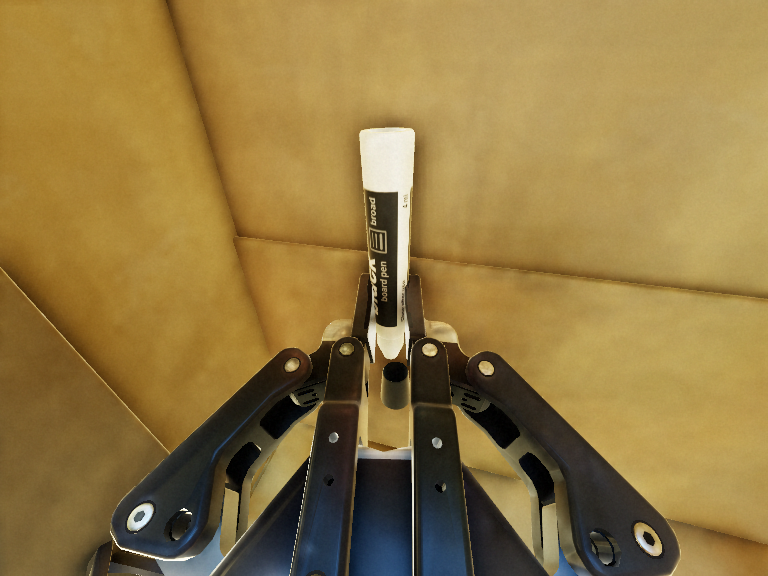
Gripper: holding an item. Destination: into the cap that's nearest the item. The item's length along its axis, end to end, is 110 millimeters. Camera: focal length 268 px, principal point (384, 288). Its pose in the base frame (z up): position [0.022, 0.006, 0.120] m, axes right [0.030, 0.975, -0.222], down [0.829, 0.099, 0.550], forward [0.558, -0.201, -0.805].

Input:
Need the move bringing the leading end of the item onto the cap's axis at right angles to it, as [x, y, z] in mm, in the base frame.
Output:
[0.0, 3.0, 1.7]

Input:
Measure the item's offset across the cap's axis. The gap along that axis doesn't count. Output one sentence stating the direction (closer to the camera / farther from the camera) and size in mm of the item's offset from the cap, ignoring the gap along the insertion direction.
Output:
The item is 2.3 mm farther from the camera.
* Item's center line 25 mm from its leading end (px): (390, 320)
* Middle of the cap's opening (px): (395, 371)
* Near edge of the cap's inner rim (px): (395, 382)
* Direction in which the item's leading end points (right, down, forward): [0.03, 0.82, 0.58]

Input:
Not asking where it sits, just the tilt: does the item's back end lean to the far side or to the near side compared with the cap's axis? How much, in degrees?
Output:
2 degrees to the near side

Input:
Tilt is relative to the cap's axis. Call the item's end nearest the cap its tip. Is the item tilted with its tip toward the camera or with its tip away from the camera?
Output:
It's tilted 2° with its tip away from the camera.

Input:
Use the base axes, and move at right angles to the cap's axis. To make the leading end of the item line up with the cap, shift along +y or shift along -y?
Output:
+y
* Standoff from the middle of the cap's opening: 12.8 mm
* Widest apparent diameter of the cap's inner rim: 25 px
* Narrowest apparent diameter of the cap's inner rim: 20 px
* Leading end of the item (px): (390, 353)
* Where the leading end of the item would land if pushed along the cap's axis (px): (391, 368)
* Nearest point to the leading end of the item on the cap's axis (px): (395, 356)
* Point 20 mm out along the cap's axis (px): (395, 347)

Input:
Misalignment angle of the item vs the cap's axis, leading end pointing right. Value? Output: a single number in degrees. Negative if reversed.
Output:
0

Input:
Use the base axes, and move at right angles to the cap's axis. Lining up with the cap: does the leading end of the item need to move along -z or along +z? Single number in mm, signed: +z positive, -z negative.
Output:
1.7

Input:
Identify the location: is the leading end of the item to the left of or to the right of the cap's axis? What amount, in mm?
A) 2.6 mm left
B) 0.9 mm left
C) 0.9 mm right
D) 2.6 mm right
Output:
A

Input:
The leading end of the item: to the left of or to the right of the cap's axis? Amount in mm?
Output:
2.6 mm left

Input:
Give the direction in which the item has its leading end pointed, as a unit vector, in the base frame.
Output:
[1.00, -0.01, -0.02]
